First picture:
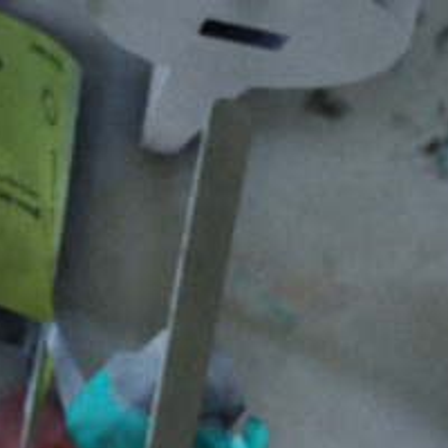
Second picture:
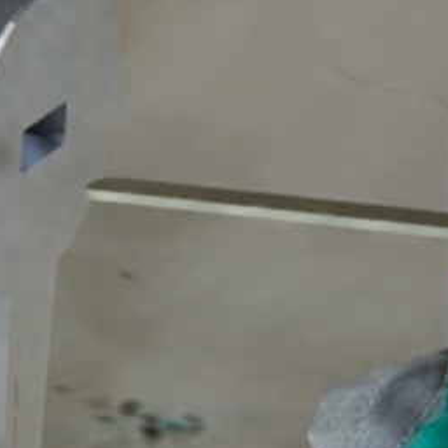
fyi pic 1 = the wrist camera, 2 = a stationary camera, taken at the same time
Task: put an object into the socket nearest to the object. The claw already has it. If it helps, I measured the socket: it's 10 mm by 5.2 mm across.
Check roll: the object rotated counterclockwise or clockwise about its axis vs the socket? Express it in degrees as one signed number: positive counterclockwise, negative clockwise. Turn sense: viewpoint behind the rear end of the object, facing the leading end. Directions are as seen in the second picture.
-8
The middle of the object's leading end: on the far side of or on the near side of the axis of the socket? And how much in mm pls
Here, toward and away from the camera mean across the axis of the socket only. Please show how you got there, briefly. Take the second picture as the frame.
The second picture: leading end at (92, 187), socket at (43, 137)
The first picture: leading end at (233, 101), socket at (243, 35)
Let g be the gap along the axis, d the offset away from the second picture's camera, and s the offset downward in the second picture
s ≈ 3.8 mm
In the second picture it looks 6.5 mm out along the axis: 0.91 g + 0.42 d = 6.5
In the first picture it looks 0.4 mm across the axis (right is positive): 0.78 d - 0.62 s = 0.4
Solving: g = 5.5 mm, d = 3.5 mm
Final answer: far side, 3.5 mm
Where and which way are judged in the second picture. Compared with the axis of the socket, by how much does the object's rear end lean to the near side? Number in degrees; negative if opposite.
+6
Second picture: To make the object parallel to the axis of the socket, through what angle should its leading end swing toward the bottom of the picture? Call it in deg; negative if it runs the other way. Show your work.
Leading end at (92, 187)
30 mm back along its center line: (339, 213)
If it were straight, that would be at (342, 258)
The difference has a component of 42.1 px toward the top of the picture
At about 9.52 px/mm, that's 42.1 / 9.52 = 4.4 mm
Its rear end leans asin(4.4 / 30) = 8° that way, so its leading end points toward the bottom of the picture
Final answer: -8
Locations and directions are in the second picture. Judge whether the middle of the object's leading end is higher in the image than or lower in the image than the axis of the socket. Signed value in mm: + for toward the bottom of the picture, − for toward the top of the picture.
+3.8
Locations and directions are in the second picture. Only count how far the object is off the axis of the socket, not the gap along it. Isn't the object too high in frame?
No
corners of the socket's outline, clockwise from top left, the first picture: (205, 18), (291, 36), (277, 51), (196, 33)
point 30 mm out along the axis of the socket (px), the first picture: (191, 303)
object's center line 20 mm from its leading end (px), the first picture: (203, 265)
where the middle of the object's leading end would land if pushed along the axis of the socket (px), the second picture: (47, 174)
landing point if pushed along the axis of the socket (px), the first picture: (243, 51)
